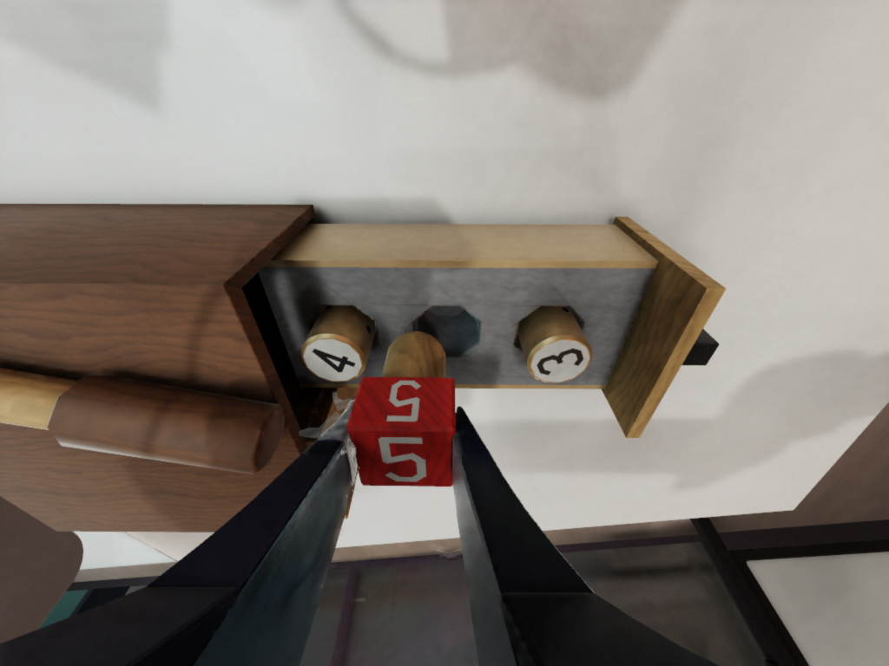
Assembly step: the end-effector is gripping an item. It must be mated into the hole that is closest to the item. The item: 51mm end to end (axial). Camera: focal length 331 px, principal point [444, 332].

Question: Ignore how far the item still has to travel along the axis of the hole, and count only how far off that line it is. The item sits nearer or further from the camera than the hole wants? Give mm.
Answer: Further, 4.5 mm.

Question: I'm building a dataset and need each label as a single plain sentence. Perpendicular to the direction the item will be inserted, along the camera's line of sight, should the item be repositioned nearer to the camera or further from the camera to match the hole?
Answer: It should be repositioned nearer to the camera.

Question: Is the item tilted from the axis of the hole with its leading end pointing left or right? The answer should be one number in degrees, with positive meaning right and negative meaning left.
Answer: +0.4
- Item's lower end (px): [417, 351]
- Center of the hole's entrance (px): [446, 333]
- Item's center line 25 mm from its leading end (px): [411, 395]
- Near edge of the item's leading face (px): [417, 329]
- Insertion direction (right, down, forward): [0.01, -0.60, 0.80]
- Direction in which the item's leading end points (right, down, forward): [0.01, -0.59, 0.80]
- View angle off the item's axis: 39.9°
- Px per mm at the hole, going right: 2.3
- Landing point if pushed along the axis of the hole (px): [418, 340]
